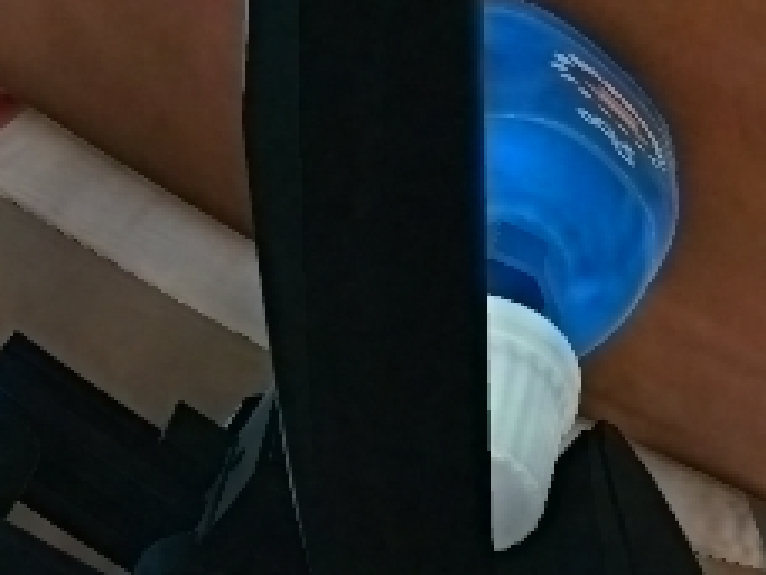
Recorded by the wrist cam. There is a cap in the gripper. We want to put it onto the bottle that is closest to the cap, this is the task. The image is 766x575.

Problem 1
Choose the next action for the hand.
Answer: Tilt the cap's rear end 15 deg closer to the camera, pivoting on its leading end. Move the cap 1.9 mm farther from the camera. Then push it straight on.
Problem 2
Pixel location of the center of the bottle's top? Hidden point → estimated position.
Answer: (490, 313)
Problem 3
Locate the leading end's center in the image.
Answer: (480, 368)
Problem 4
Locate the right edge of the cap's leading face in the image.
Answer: (578, 389)
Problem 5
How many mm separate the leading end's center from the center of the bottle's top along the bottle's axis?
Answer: 21.8 mm
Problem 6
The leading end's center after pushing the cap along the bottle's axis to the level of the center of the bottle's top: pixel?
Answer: (496, 302)
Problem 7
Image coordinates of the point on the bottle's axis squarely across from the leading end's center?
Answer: (474, 380)
